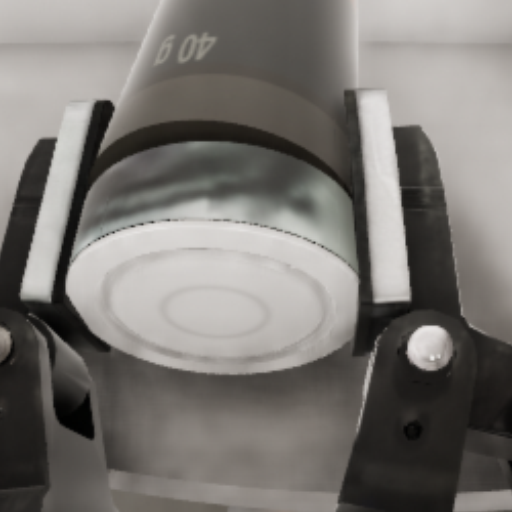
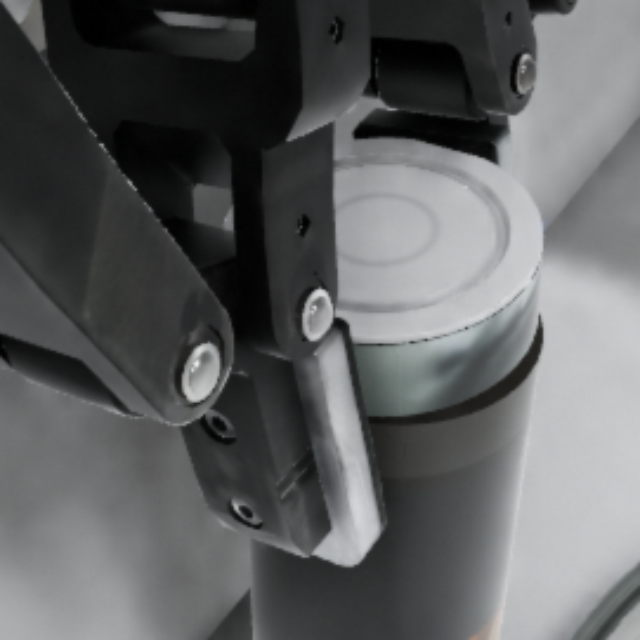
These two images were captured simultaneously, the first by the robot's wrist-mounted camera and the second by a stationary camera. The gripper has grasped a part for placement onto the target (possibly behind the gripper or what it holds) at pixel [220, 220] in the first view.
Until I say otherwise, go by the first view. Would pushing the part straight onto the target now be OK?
Not yet. Swing the part's back end 5 deg left, pivoting on its leading end. Move the part 0.9 mm towards the camera. Then push it straight on.
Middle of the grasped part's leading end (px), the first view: [220, 237]
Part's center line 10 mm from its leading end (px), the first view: [216, 296]
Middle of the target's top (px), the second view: [389, 318]
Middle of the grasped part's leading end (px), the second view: [382, 303]
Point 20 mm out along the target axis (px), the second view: [395, 193]
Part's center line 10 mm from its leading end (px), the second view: [380, 245]
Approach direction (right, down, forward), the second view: [0.02, 0.83, 0.56]
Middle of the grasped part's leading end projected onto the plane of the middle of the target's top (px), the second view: [382, 317]
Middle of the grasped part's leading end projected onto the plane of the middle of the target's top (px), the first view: [223, 224]
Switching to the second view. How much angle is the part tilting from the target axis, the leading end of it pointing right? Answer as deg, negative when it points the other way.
3
